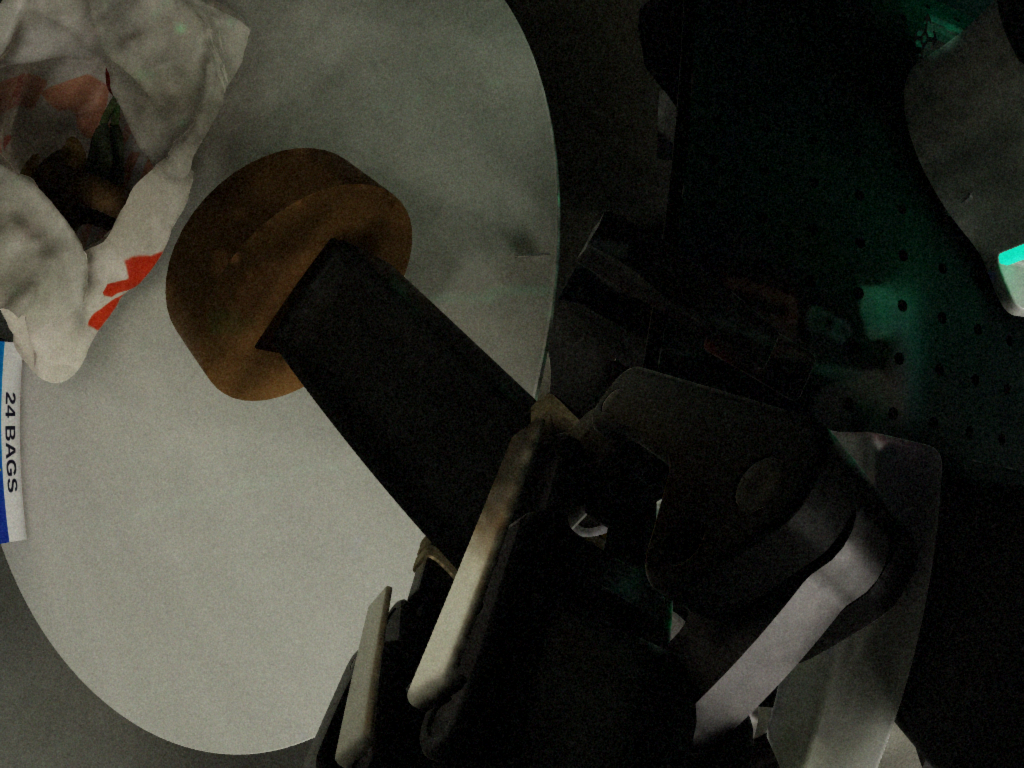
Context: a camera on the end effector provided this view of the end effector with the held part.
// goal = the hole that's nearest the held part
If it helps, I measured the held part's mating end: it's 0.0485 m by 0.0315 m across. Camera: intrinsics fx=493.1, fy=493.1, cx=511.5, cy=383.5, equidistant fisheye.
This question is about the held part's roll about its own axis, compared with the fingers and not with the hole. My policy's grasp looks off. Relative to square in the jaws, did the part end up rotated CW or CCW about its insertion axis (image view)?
CW
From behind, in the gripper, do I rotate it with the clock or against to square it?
against
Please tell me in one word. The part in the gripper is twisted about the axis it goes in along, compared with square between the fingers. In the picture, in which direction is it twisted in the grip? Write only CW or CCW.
CW
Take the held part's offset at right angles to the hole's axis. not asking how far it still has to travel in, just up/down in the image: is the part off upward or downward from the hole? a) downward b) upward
b
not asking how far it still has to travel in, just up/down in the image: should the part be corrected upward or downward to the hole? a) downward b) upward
a
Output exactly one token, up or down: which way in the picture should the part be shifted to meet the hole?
down
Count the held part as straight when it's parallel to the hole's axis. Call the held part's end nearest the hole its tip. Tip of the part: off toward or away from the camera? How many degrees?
Away, 5.5°
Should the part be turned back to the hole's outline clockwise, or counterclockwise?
clockwise
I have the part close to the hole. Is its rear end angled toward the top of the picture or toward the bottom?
Bottom
